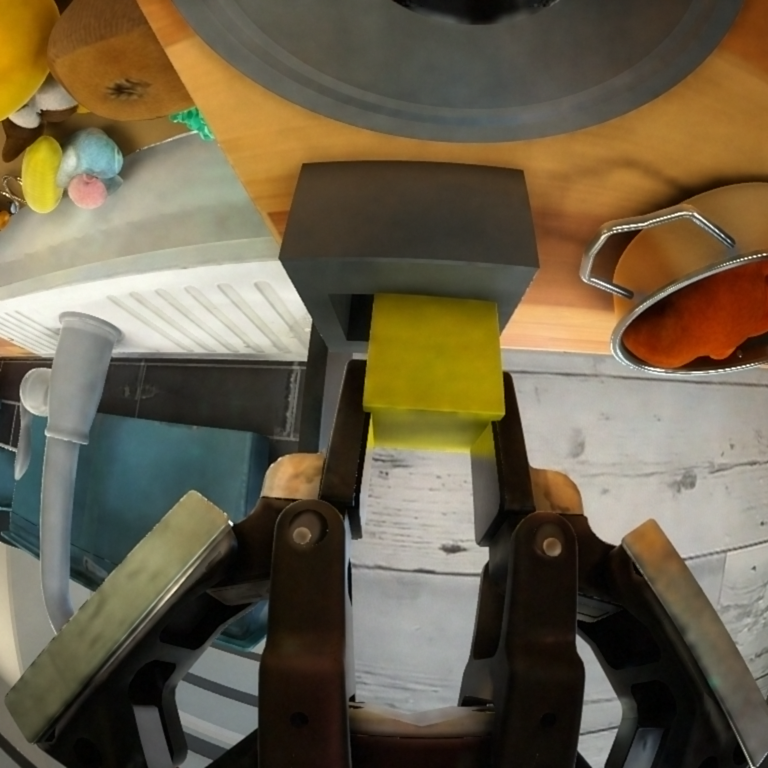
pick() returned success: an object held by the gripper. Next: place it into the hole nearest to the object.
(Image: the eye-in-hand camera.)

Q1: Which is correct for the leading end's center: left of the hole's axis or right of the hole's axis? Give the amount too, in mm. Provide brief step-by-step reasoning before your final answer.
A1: Leading end at (430, 330), hole at (394, 322)
Gap along the axis ≈ 3.3 mm
Pushed straight in, it lands at (430, 319)
Its miss has a component of 36.1 px right
Scale that way ≈ 3.68 px/mm
Offset = 36.1 / 3.68 = 9.8 mm
Answer: Right, 9.8 mm
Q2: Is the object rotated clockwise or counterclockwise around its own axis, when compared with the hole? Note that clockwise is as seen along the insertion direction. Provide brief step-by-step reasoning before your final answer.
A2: Across its leading end, its midline runs from (375, 326) to (483, 334)
Matched to the hole, that would run from (375, 328) to (483, 333)
So it's rolled about 3° clockwise
Answer: Clockwise
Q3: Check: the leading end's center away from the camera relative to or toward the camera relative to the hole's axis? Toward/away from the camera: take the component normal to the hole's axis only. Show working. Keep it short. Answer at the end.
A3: Leading end at (430, 330), hole at (394, 322)
Gap along the axis ≈ 3.3 mm
Pushed straight in, it lands at (430, 319)
Its miss has a component of 4.7 px toward the camera
Scale that way ≈ 1.51 px/mm
Offset = 4.7 / 1.51 = 3.1 mm
Answer: Toward
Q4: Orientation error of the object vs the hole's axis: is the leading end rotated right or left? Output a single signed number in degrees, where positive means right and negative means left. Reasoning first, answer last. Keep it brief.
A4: Leading end at (430, 330)
20 mm back along its center line: (428, 400)
If it were straight, that would be at (427, 404)
The difference has a component of 0.1 px right
At about 4.06 px/mm, that's 0.1 / 4.06 = 0.0 mm
Its back end leans asin(0.0 / 20) = 0° that way
Answer: 0
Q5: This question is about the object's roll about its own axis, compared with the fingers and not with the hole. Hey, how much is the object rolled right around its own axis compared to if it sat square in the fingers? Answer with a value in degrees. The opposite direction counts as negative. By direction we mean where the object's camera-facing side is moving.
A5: 0
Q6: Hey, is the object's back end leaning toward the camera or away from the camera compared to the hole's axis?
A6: Toward
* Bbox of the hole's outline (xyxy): [327, 293, 458, 345]
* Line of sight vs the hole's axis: 66 degrees
